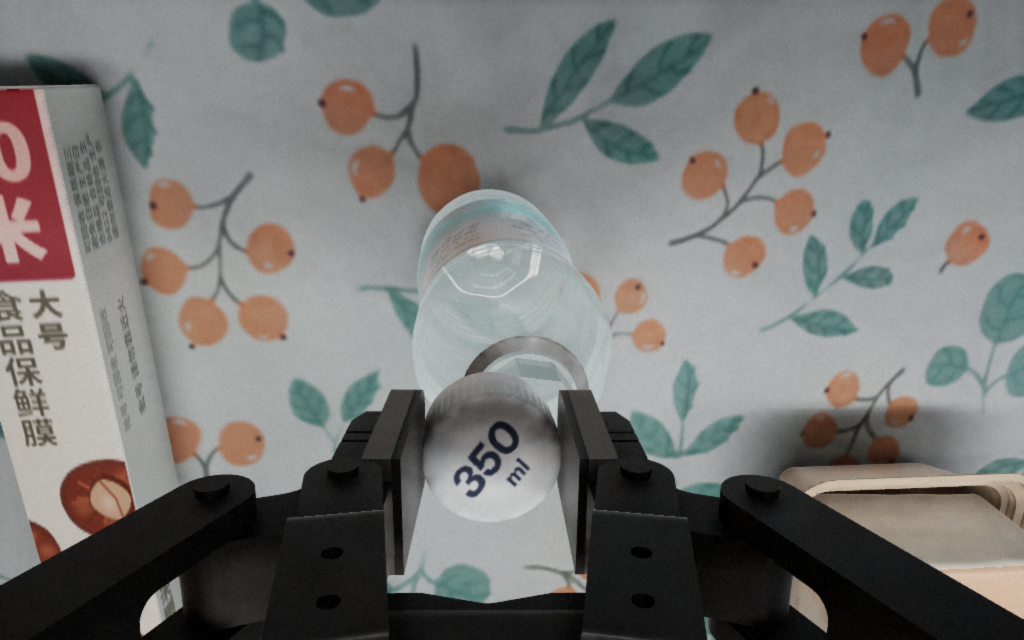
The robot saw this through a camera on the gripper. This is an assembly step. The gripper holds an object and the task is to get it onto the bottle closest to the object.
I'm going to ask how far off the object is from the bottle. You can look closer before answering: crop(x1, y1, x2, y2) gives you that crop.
crop(280, 280, 640, 640)
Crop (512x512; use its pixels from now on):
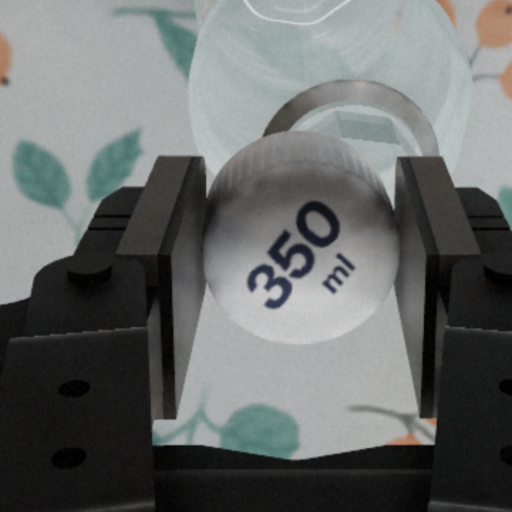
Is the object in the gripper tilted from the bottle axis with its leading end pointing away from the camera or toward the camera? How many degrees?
5° away
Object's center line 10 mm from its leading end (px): [300, 244]
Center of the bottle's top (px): [357, 205]
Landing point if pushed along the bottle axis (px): [296, 212]
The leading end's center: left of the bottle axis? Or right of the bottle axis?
Left
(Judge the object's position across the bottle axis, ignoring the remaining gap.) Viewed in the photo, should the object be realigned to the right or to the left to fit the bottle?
Right
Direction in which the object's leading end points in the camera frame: [-0.09, -0.25, 0.96]
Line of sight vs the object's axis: 24°
